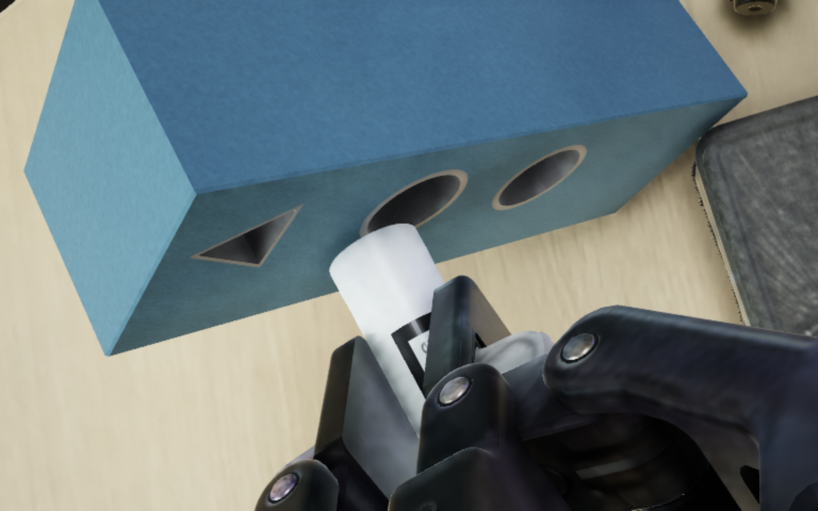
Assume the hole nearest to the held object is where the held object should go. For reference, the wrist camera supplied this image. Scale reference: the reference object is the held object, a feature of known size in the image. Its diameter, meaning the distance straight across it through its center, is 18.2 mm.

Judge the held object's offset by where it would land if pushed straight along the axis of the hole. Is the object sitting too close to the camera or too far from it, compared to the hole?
Too far
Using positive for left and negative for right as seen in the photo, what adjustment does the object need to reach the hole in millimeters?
-10.8 mm
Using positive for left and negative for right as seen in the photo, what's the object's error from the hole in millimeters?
+10.8 mm
